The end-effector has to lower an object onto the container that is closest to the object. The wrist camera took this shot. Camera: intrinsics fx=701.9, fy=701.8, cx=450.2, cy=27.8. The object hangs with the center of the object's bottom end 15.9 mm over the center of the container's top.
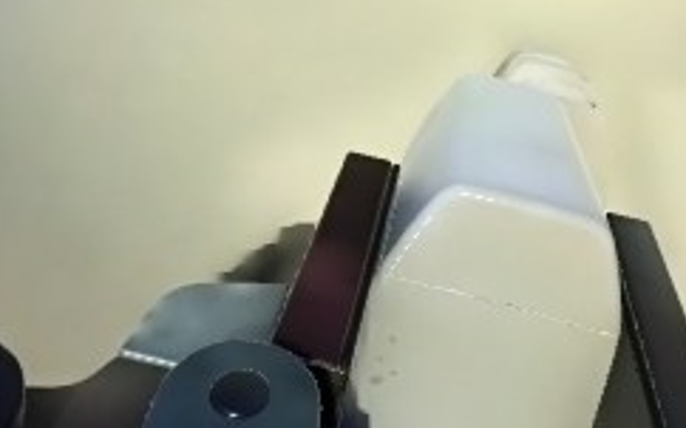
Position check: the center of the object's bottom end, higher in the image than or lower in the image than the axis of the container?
Higher

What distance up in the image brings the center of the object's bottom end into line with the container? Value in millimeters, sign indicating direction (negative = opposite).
-3

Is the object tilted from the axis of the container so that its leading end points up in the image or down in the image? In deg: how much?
10° up

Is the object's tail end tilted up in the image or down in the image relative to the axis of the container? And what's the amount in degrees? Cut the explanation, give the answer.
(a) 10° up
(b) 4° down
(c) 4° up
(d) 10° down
d
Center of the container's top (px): x=539, y=198
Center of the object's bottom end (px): x=477, y=205
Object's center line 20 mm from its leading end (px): x=476, y=269
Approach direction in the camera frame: [0.07, -0.03, 1.00]
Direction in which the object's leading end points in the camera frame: [0.05, -0.21, 0.98]
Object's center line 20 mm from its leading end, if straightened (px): x=473, y=244
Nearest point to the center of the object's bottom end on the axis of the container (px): x=544, y=224
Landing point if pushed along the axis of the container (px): x=480, y=181
